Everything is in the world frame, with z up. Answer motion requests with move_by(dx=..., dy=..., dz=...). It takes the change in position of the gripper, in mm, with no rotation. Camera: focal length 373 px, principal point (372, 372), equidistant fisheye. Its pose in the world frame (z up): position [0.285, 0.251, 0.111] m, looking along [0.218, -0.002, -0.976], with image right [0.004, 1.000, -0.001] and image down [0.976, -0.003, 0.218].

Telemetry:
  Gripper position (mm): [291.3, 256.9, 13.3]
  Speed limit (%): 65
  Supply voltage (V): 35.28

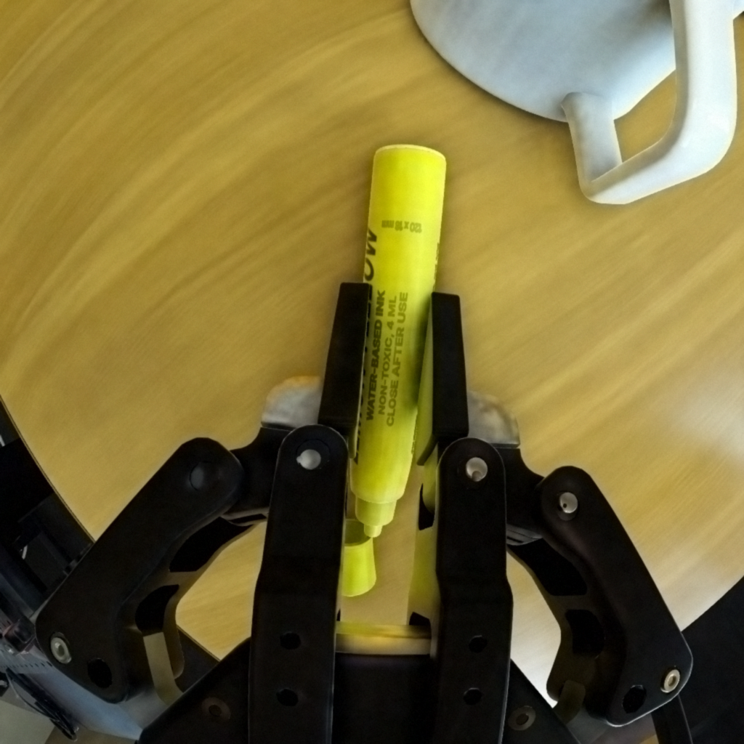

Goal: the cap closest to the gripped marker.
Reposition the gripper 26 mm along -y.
move_by(dx=0.0, dy=-26.0, dz=0.0)
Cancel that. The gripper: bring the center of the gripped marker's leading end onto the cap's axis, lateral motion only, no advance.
move_by(dx=-0.1, dy=-7.5, dz=-3.3)
